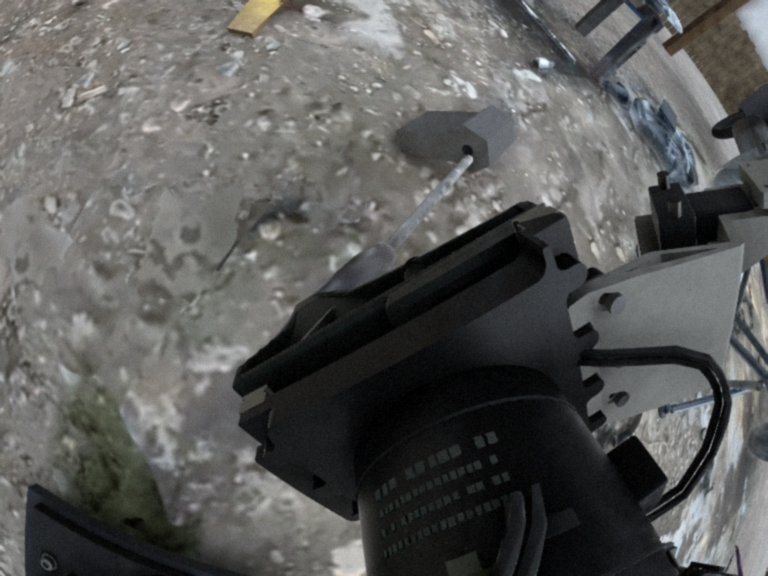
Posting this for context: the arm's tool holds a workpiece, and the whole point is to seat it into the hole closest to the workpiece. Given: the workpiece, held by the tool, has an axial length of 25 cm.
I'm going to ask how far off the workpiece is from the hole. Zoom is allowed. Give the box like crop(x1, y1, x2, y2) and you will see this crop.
crop(420, 120, 520, 220)
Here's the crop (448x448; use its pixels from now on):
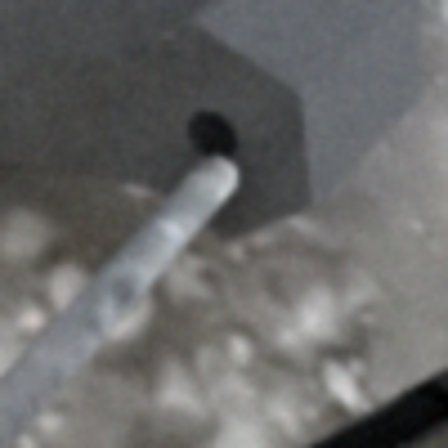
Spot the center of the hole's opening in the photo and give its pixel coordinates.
(212,135)
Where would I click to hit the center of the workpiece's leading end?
(218,174)
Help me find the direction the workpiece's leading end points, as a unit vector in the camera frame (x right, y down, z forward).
[0.54, -0.66, 0.53]
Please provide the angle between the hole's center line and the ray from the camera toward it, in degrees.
39.6°
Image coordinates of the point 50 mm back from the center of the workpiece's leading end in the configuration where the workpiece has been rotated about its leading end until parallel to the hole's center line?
(81,298)
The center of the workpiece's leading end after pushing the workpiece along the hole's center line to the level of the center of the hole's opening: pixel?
(228,165)
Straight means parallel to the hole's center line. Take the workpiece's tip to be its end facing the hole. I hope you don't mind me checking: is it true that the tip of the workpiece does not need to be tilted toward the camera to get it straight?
No
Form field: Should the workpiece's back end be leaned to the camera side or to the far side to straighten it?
The back end should be leaned 7.7° to the far side.
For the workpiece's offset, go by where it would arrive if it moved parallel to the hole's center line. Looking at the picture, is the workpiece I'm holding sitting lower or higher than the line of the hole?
lower
